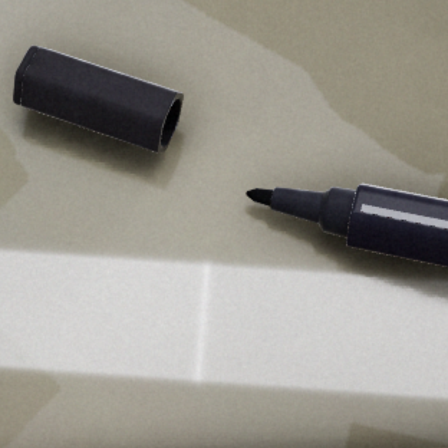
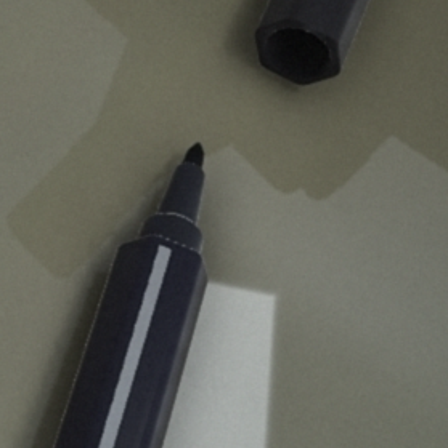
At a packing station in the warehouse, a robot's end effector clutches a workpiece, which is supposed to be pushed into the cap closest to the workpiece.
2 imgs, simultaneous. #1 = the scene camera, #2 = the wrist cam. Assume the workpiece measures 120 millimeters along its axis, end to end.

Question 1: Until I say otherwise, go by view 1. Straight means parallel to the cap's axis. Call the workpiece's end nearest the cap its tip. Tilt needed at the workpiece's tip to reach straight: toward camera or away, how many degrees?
Toward, 2.8°
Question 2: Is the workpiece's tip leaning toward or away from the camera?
It's leaning away from the camera.
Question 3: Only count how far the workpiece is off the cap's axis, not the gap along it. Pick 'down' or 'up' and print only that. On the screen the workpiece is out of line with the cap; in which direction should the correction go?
up
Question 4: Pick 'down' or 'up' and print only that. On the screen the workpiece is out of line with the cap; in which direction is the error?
down
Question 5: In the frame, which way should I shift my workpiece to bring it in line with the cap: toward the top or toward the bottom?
top
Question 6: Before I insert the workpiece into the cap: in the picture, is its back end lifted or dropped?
Lifted
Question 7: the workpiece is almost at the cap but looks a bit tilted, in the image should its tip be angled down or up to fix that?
its tip should be angled up.
